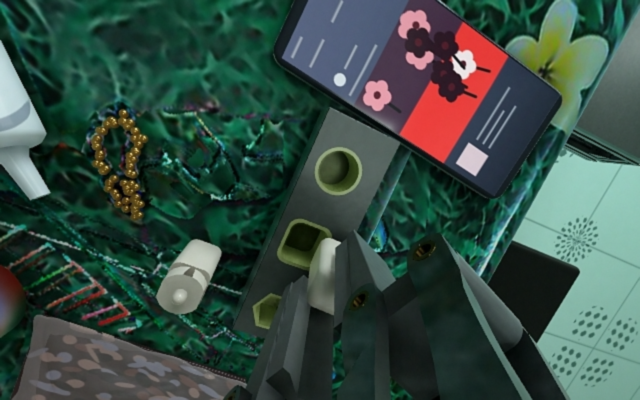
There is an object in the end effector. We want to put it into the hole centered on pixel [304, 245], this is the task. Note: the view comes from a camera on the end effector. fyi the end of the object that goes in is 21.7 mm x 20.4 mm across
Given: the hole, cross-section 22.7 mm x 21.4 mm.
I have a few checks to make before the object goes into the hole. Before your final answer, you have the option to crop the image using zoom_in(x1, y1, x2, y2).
zoom_in(270, 180, 430, 340)
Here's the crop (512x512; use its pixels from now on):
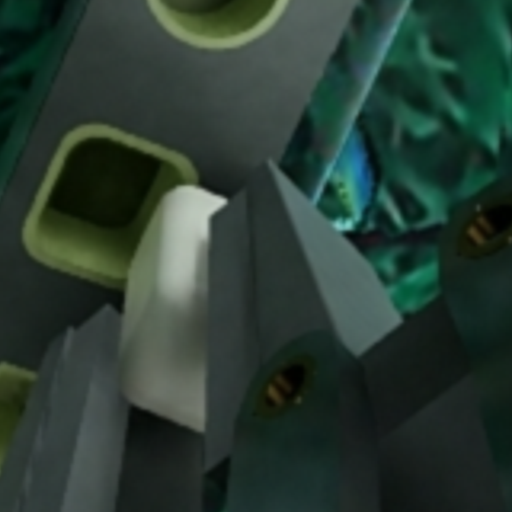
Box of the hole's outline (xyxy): [36, 136, 184, 278]
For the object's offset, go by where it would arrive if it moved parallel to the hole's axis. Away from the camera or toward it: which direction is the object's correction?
Toward the camera.
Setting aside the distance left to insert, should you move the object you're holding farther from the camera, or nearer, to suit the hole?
Nearer
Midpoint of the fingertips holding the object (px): [206, 314]
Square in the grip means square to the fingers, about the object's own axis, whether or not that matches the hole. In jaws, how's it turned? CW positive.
-22.5°
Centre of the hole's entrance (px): [111, 209]
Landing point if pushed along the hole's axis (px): [196, 245]
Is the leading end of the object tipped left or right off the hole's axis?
Right
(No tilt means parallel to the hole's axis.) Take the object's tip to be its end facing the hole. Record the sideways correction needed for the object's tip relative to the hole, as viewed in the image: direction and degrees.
Left, 8.7°
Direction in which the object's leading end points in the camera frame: [0.01, -0.25, 0.97]
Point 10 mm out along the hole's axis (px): [116, 233]
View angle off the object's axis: 25.9 degrees
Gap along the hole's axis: 3.3 mm
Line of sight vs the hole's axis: 23.0 degrees
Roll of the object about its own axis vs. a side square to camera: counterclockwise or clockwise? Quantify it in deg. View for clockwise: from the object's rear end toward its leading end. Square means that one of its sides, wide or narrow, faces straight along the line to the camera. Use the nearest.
Clockwise, 27.7 degrees
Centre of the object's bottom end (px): [199, 253]
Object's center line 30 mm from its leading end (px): [205, 350]
